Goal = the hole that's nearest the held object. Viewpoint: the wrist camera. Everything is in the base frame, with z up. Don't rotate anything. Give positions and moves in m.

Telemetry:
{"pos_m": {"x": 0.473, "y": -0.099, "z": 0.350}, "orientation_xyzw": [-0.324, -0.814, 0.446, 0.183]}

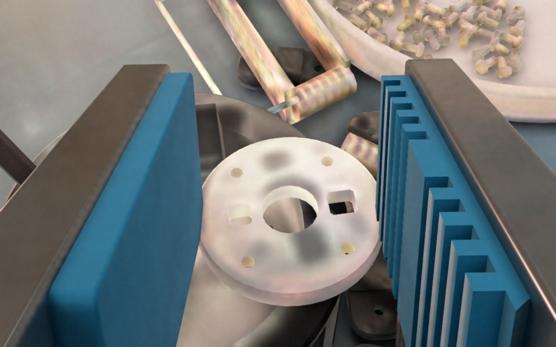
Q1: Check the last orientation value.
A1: [-0.324, -0.814, 0.446, 0.183]

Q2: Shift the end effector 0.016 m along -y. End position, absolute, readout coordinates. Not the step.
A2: {"x": 0.473, "y": -0.115, "z": 0.350}
